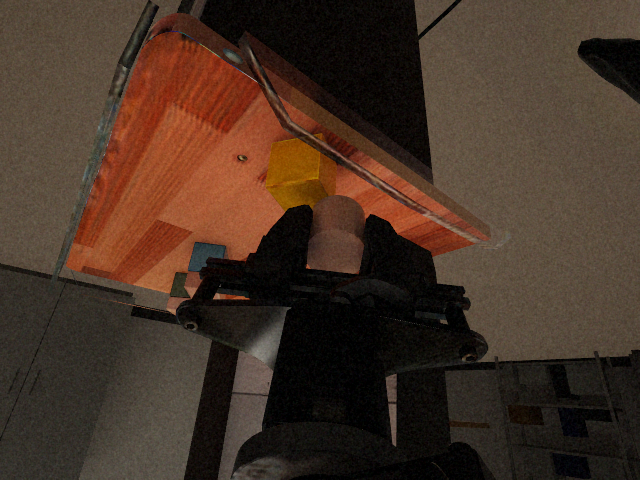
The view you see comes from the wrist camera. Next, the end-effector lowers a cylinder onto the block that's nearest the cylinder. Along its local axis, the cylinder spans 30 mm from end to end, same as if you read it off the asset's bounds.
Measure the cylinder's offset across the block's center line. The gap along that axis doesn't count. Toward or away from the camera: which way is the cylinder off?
Away from the camera
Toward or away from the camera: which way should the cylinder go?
Toward the camera
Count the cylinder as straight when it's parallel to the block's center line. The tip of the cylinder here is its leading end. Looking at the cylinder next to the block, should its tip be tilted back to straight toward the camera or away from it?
Its tip should be tilted back toward the camera.
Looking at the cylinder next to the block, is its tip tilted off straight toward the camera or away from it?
Its tip is tilted off away from the camera.
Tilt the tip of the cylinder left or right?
Left
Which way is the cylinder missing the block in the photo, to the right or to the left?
It's missing it to the right.
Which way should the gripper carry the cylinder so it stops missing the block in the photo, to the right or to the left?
It should carry it to the left.
